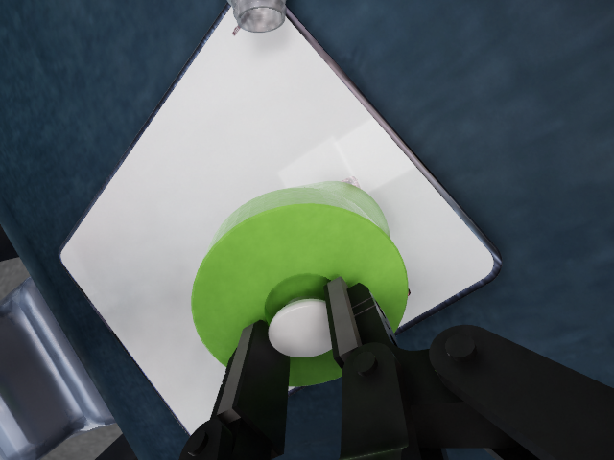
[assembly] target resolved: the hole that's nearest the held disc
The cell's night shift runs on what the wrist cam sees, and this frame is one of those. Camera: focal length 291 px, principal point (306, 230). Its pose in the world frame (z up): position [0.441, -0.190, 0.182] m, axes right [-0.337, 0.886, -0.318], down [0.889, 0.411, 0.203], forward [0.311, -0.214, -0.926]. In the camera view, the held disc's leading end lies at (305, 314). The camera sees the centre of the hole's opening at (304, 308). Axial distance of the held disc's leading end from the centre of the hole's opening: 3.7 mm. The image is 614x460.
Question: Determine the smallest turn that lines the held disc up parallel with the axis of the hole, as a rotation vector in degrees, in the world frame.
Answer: [4, -8, 4]
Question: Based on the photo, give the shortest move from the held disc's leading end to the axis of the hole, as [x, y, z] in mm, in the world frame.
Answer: [0.0, 0.2, -0.1]
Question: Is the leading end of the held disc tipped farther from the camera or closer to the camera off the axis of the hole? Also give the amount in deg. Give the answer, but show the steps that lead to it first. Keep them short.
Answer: If it were straight, the held disc would be seen about 38° from end-on
It's seen about 48° from end-on
Its tail end leans 48 - 38 = 10° farther from the camera, so its leading end points closer to the camera
Answer: 10 degrees closer
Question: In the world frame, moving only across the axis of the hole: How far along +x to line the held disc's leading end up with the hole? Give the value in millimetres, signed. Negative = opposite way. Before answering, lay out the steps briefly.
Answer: Move right ≈ 0.2 mm, along [-0.47, 0.78, -0.40]
Move farther from the camera ≈ 0.1 mm, along [0.88, 0.42, -0.22]
x: 0.2 × -0.47 + 0.1 × 0.88 = 0.0 mm
Answer: 0.0
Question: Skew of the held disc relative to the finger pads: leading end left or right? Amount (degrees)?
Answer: 0 degrees
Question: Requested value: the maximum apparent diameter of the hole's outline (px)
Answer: 80
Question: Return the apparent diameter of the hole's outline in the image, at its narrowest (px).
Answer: 65
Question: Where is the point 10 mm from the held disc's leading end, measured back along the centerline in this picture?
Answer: (308, 335)
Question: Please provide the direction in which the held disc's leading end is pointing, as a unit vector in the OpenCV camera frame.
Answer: [-0.13, -0.51, 0.85]
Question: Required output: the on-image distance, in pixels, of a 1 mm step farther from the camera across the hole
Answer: 2.1
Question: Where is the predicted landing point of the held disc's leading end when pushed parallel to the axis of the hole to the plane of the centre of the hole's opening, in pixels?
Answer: (304, 308)
